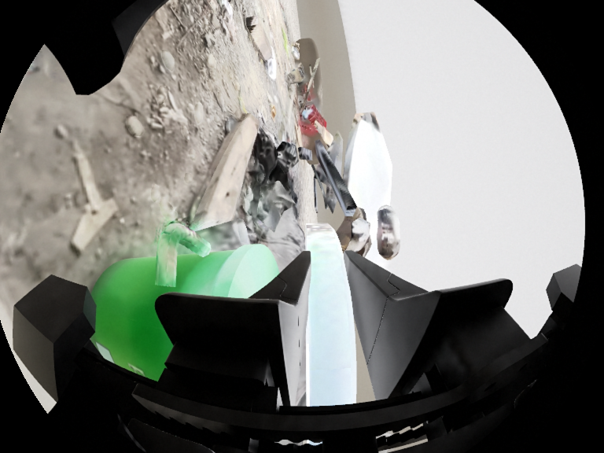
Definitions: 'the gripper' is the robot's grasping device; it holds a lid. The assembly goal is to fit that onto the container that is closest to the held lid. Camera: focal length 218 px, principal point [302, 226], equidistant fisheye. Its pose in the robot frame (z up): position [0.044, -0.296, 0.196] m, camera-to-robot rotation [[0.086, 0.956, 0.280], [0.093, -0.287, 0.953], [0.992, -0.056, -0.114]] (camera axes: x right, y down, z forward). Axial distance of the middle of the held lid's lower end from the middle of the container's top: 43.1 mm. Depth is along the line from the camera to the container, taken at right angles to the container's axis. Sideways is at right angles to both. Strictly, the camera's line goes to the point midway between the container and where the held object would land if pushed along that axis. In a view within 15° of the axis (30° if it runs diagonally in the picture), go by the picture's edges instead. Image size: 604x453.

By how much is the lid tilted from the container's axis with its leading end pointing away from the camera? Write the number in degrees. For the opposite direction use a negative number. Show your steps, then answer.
If it were straight, the lid would be seen about 84° from end-on
It's seen about 91° from end-on
Its tail end leans 91 - 84 = 7° away from the camera, so its leading end points toward the camera
=> -7
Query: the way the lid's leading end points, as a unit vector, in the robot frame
[-0.07, -0.09, -0.99]
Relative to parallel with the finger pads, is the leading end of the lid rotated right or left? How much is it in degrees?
left, 90°
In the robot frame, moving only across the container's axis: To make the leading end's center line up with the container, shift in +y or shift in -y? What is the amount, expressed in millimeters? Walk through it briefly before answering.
Move down in the image ≈ -7.5 mm, along [0.67, -0.74, 0.00]
Move away from the camera ≈ 24.3 mm, along [0.74, 0.67, 0.00]
y: -7.5 × -0.74 + 24.3 × 0.67 = 21.8 mm
=> +y, 21.8 mm
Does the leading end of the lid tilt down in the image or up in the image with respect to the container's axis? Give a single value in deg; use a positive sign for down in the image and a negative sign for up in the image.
1
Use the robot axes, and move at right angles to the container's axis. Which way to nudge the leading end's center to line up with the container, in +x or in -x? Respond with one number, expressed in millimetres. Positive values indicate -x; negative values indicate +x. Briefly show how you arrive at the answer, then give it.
Move down in the image ≈ -7.5 mm, along [0.67, -0.74, 0.00]
Move away from the camera ≈ 24.3 mm, along [0.74, 0.67, 0.00]
x: -7.5 × 0.67 + 24.3 × 0.74 = 13.0 mm
=> -13.0
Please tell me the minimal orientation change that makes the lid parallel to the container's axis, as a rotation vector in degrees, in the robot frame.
[5, -4, 0]
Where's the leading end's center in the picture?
[306, 349]
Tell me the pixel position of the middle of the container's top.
[266, 340]
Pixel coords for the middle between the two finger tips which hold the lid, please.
[324, 260]
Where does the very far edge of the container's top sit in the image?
[285, 342]
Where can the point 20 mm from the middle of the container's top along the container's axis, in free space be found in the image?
[286, 341]
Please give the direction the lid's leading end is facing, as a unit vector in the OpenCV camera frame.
[-1.00, 0.01, 0.01]
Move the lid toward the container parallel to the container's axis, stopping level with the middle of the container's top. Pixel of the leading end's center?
[258, 347]
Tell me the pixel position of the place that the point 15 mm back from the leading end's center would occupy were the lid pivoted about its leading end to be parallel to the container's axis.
[324, 349]
